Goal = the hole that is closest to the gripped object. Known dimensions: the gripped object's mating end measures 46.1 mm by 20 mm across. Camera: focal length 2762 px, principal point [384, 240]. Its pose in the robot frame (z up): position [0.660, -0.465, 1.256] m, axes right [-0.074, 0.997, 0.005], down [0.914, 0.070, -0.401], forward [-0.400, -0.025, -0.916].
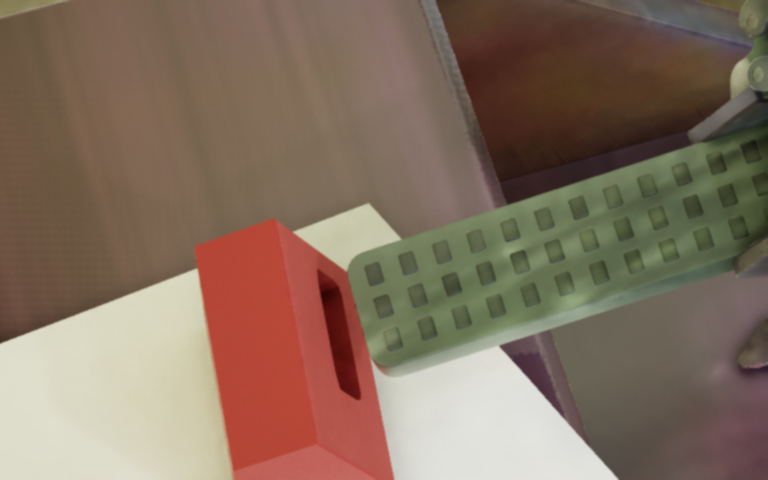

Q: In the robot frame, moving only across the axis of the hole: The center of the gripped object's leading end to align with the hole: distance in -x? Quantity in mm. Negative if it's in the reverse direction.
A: 1.0
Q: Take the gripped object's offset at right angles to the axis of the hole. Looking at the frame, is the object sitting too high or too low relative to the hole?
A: Too high
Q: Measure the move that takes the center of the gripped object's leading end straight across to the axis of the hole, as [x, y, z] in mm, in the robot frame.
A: [-1.0, 2.4, -5.9]
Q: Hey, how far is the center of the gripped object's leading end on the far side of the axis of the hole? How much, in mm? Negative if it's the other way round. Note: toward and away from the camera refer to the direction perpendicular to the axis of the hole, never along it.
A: -6.1
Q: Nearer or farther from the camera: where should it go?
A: farther
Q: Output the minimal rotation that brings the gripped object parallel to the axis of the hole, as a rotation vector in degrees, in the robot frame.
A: [11, 4, -4]
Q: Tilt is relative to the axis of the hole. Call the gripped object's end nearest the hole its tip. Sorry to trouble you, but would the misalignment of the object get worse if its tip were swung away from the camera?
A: No
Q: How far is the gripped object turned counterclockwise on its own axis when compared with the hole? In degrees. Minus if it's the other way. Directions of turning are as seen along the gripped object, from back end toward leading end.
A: 3.1
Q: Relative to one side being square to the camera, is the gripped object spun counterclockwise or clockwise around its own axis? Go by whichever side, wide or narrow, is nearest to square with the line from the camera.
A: Clockwise
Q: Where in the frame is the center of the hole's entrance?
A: [339, 335]
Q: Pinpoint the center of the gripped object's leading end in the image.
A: [361, 321]
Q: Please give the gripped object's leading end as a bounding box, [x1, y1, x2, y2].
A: [344, 267, 378, 372]
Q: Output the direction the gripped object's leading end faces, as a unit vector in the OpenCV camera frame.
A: [-0.95, 0.31, 0.08]
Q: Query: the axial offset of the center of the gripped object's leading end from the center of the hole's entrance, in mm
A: 12.0 mm
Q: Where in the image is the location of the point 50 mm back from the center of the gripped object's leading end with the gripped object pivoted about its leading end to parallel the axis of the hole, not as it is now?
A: [487, 279]
